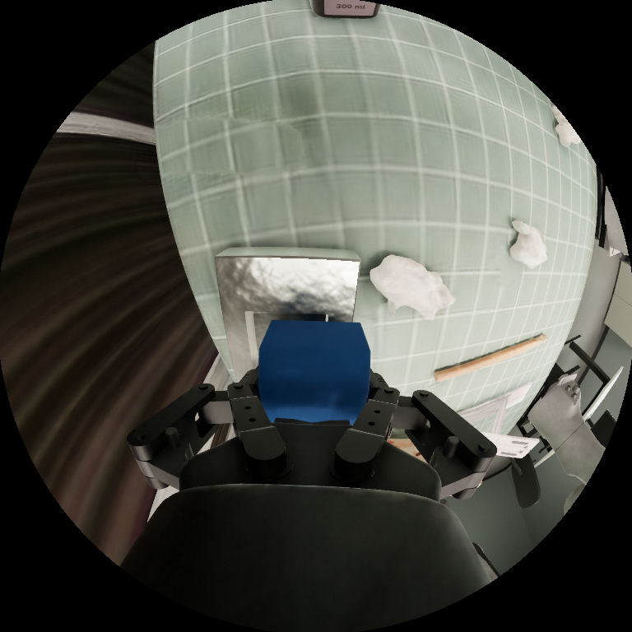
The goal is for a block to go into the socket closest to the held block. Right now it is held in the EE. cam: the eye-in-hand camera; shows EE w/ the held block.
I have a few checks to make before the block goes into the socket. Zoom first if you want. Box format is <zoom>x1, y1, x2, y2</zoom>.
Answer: <zoom>150, 210, 410, 470</zoom>
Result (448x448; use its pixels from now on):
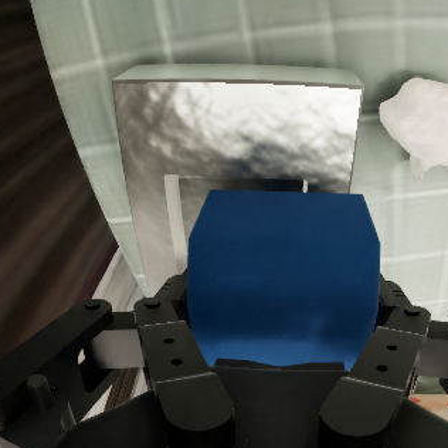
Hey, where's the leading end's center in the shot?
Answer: [284, 255]
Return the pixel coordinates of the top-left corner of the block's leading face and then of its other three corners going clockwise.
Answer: [208, 189], [364, 193], [347, 308], [219, 304]
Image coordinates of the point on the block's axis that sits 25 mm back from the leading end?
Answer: [283, 293]
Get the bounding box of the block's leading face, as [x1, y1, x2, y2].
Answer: [208, 189, 364, 308]
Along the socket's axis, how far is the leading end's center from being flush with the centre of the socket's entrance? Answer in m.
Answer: 0.0194 m
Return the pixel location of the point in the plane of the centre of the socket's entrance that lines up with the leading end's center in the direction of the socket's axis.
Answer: [284, 230]
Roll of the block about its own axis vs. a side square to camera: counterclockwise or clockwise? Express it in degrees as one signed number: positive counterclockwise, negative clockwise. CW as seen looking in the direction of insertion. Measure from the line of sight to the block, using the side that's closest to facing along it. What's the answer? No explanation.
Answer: 1
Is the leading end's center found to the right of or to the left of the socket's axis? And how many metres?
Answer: 0.0236 m right
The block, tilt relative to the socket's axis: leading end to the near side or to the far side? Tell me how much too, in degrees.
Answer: 4° to the far side
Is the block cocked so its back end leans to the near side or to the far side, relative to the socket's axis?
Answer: Near side
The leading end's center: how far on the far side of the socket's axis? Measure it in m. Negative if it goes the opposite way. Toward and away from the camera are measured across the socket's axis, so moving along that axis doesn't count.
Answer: -0.0066
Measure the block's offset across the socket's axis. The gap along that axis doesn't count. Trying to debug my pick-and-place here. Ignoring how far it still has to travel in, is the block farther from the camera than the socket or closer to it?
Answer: Closer
